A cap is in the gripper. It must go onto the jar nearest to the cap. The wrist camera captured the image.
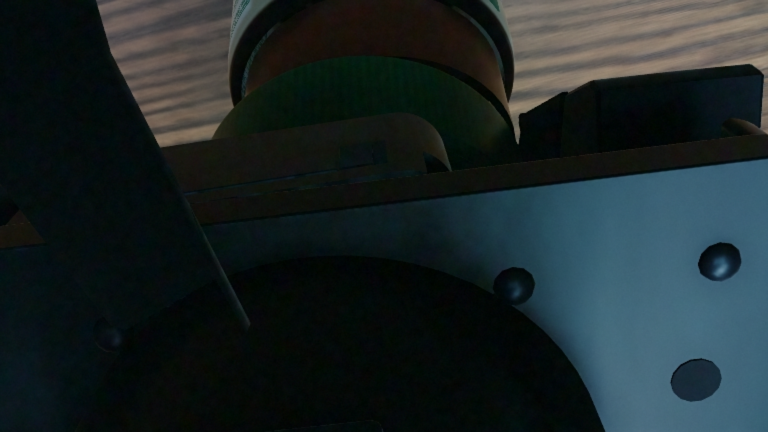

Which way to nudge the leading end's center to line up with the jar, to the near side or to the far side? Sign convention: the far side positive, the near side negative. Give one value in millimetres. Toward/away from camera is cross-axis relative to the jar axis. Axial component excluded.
-0.5
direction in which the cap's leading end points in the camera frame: [-0.05, -0.62, 0.78]
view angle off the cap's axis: 38 degrees
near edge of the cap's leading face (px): (350, 55)
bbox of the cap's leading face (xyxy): [199, 55, 524, 315]
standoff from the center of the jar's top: 10.0 mm
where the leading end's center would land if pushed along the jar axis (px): (361, 166)
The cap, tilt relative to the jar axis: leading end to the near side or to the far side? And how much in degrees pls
12 degrees to the far side
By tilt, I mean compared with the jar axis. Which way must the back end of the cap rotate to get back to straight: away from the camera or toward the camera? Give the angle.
Away from the camera, 12°
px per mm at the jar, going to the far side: 3.2
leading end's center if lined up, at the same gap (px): (383, 197)
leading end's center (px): (363, 200)
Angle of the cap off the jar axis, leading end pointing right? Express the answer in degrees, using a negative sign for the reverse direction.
1
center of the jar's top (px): (380, 162)
